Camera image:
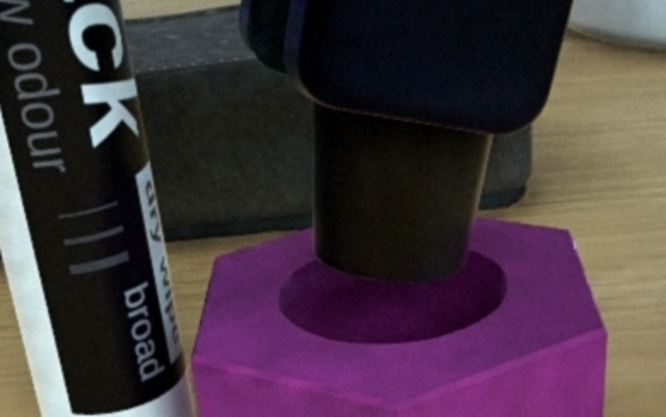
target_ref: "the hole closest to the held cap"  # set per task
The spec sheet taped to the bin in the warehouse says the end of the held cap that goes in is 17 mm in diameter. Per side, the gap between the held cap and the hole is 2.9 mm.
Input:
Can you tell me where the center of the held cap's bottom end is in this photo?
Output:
(389, 257)
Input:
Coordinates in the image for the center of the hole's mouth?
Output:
(391, 288)
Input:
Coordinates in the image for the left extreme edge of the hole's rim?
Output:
(277, 297)
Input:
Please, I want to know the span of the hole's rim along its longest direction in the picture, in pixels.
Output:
229 px
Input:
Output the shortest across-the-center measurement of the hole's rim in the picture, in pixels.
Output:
102 px
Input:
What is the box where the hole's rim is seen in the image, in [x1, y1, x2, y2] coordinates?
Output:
[278, 240, 506, 344]
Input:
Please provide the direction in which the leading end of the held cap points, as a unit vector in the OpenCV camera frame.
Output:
[-0.05, 0.88, 0.47]
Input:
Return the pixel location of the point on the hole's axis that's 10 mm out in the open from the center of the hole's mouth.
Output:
(386, 194)
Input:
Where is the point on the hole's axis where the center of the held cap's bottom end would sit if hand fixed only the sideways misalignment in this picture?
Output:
(389, 259)
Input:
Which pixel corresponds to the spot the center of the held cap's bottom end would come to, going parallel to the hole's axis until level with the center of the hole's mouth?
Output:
(391, 286)
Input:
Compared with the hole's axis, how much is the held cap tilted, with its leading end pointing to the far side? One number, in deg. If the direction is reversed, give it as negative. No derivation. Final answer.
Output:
-6
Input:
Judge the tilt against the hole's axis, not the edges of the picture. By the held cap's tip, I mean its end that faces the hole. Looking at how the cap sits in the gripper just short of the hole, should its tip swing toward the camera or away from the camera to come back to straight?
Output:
Its tip should swing 6° away from the camera.
